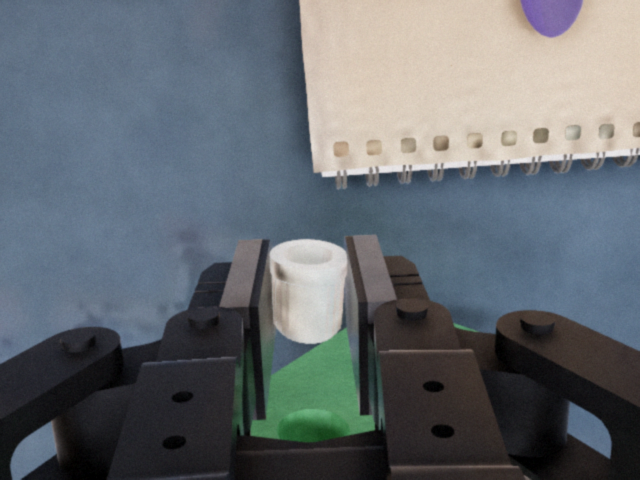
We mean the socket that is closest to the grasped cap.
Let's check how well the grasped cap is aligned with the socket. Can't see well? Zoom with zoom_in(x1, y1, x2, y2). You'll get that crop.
zoom_in(140, 180, 440, 480)
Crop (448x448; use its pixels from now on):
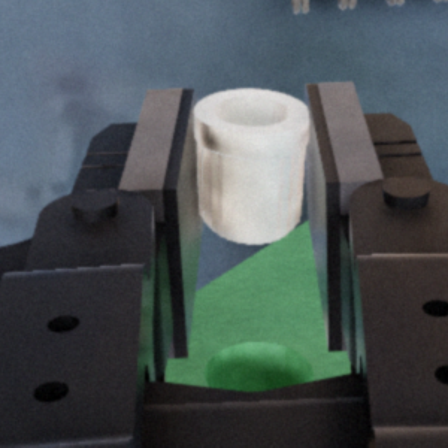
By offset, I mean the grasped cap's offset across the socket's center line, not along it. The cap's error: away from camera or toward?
Away from the camera.
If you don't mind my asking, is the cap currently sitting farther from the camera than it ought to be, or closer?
farther
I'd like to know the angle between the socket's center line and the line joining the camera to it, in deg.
54°
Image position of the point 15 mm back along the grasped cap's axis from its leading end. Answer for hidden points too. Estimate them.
[253, 129]
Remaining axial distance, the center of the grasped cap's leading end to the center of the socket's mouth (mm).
23.8 mm
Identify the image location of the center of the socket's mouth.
[259, 373]
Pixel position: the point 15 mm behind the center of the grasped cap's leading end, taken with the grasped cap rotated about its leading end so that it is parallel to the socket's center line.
[251, 128]
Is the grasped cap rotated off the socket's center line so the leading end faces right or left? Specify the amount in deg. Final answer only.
left, 1°
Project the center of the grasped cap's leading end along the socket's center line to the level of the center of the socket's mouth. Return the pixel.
[248, 363]
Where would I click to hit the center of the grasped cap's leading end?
[250, 224]
